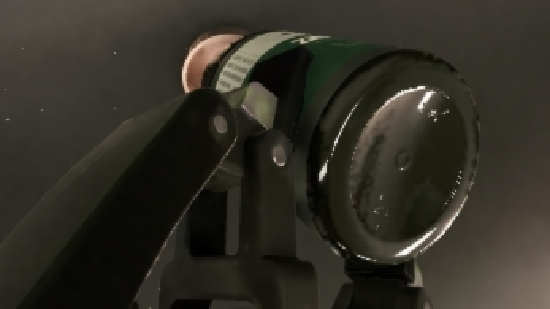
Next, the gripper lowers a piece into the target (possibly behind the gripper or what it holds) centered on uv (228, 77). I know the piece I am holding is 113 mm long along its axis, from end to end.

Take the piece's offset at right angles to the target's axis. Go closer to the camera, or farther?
Farther.
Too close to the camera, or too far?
Too close.
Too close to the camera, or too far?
Too close.
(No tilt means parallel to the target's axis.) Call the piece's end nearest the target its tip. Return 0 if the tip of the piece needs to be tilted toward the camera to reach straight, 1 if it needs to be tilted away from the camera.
0
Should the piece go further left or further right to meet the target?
left
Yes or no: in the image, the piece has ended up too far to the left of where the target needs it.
No
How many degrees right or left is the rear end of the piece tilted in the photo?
23° right.
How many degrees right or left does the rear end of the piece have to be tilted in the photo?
23° left.
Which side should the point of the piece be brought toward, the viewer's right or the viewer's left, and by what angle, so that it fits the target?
The viewer's right, 23°
